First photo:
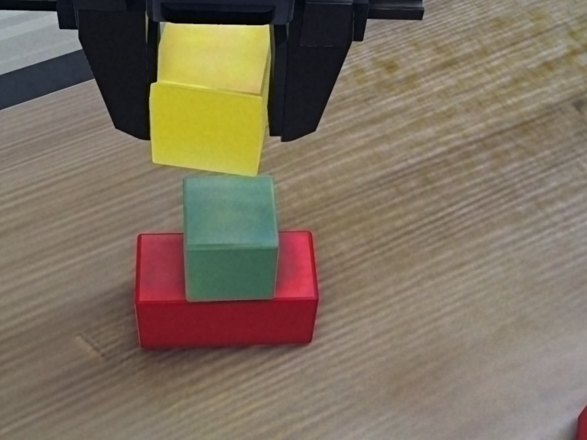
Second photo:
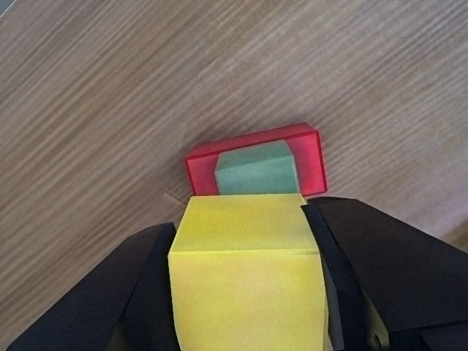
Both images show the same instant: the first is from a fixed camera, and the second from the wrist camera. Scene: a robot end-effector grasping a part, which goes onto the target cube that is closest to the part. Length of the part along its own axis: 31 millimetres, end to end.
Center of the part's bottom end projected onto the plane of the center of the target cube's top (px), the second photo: (246, 200)

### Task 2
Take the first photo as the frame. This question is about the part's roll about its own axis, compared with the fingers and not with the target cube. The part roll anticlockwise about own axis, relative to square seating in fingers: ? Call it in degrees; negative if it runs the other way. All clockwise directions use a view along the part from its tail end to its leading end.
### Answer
-10

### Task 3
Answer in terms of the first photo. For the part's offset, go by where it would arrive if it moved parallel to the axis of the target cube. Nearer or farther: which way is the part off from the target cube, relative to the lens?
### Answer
Farther
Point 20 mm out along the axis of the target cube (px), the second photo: (264, 223)
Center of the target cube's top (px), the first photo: (230, 209)
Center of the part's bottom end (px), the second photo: (247, 244)
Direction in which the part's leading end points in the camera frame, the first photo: [-0.09, 0.61, 0.79]
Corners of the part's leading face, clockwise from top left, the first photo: (171, 90), (269, 104), (256, 178), (151, 163)

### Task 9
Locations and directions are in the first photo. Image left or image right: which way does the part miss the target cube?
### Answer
Image left

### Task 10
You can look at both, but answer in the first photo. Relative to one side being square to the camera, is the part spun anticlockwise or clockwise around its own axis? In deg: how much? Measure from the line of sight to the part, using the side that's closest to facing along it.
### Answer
Clockwise, 8°
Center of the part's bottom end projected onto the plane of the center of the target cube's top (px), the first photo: (212, 207)
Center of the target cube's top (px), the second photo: (261, 200)
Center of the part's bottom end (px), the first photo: (212, 133)
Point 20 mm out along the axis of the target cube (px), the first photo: (231, 167)

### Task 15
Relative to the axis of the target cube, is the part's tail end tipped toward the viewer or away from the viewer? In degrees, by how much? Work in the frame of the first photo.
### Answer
0°
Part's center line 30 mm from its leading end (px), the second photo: (250, 319)

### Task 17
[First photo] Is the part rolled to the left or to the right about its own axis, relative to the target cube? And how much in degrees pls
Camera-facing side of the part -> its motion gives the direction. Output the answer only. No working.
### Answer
Left, 11°

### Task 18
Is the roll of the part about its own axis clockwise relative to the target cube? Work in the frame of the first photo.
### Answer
Yes
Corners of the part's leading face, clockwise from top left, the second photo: (190, 195), (301, 192), (299, 289), (197, 291)
